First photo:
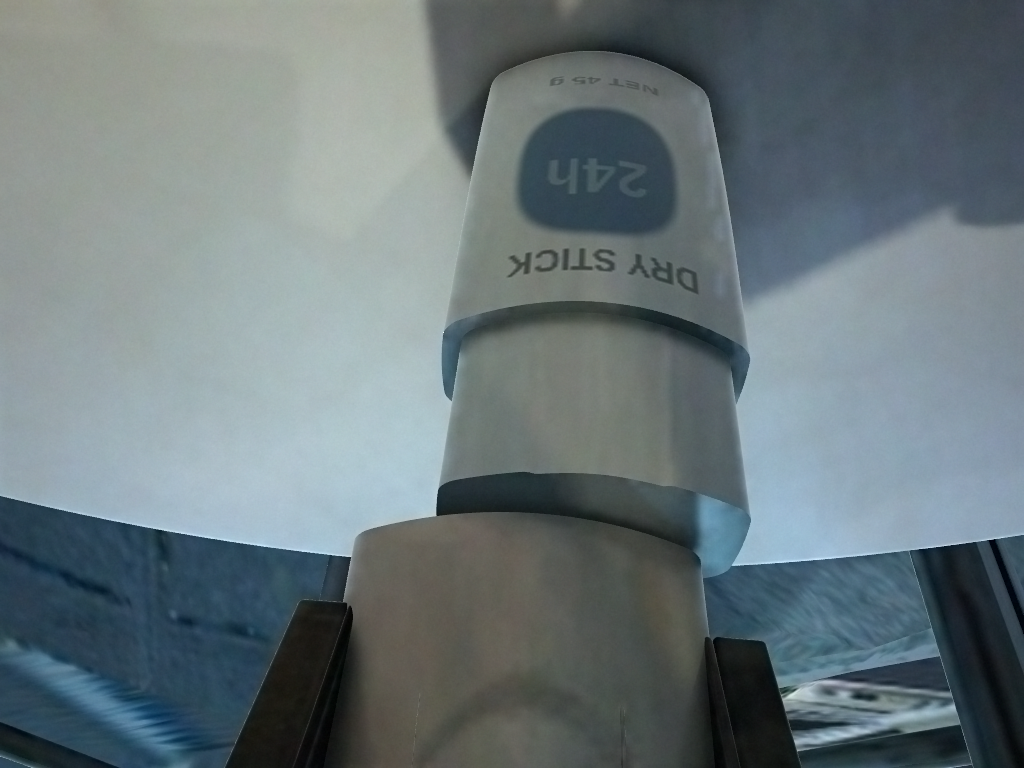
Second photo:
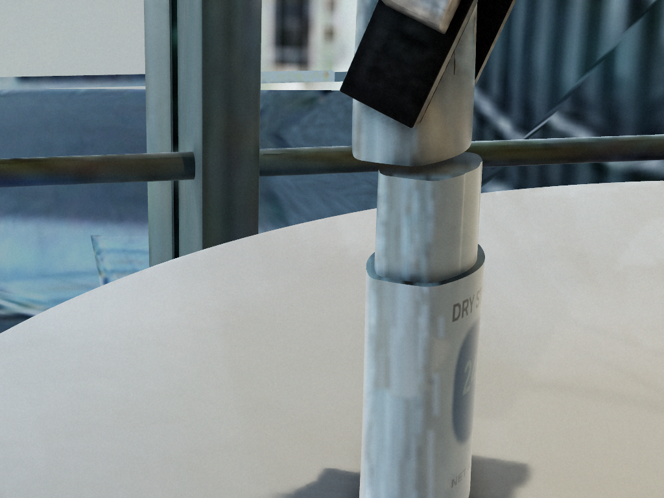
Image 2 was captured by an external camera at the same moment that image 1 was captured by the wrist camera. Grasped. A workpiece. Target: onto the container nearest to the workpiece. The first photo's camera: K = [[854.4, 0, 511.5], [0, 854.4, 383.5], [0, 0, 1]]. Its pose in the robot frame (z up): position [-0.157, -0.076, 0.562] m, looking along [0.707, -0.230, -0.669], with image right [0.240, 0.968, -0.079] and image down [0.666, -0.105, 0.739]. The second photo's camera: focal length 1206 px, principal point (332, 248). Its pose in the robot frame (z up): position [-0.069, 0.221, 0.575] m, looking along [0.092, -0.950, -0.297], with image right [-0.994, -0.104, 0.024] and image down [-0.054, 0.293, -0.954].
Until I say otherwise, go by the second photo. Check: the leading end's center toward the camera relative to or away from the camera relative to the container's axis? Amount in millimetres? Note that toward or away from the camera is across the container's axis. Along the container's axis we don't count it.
away, 9.6 mm
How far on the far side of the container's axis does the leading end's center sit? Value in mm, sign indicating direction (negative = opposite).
9.6
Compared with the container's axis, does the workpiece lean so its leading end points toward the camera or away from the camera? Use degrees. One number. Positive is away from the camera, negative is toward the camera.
1
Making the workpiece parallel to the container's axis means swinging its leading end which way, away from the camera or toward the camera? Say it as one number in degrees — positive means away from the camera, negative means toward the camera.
-1
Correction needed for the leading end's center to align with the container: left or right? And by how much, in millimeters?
right, 5.2 mm
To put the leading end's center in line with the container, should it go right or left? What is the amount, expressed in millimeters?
right, 5.2 mm
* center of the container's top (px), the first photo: (588, 533)
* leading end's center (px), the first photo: (525, 574)
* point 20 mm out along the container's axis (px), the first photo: (585, 685)
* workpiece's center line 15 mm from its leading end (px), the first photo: (519, 684)
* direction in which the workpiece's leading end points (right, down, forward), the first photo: [0.06, -0.74, 0.67]
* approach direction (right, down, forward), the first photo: [0.08, -0.74, 0.67]
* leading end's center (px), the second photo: (412, 145)
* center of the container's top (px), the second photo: (431, 162)
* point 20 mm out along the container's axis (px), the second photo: (435, 87)
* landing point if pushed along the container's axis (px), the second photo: (412, 153)
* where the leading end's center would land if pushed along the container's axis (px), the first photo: (526, 559)
